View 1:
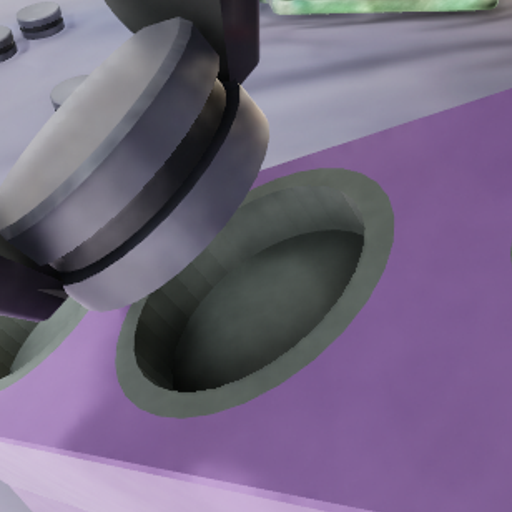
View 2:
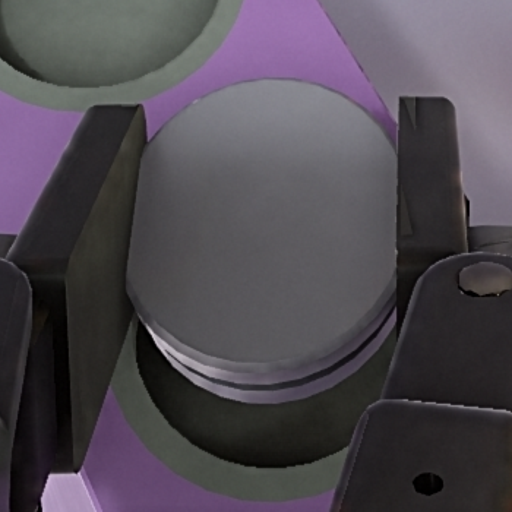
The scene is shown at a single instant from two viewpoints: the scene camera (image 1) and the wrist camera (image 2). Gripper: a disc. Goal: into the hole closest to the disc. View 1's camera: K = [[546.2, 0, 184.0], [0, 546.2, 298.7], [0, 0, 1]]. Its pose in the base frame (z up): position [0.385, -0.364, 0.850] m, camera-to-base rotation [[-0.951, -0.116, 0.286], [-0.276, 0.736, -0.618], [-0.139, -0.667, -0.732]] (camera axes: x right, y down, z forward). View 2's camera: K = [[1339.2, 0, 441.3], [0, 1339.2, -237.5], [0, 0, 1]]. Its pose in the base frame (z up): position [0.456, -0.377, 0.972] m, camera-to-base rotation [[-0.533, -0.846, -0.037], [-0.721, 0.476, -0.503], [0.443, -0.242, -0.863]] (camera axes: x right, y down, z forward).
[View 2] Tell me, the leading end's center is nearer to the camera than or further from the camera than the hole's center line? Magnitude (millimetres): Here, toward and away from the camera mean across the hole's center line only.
1.6 mm further
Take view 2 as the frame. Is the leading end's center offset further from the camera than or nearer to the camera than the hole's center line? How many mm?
1.6 mm further
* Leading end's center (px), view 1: (168, 209)
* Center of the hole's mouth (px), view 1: (236, 279)
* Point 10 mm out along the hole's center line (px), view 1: (195, 229)
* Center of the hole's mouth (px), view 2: (279, 308)
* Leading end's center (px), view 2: (276, 259)
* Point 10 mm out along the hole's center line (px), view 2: (281, 283)
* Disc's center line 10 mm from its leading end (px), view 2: (269, 230)
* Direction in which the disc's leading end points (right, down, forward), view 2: [-0.02, 0.63, 0.78]
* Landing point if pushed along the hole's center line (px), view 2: (273, 296)
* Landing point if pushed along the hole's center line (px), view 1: (227, 279)
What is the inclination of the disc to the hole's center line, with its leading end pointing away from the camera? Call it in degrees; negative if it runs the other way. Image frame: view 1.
1.3
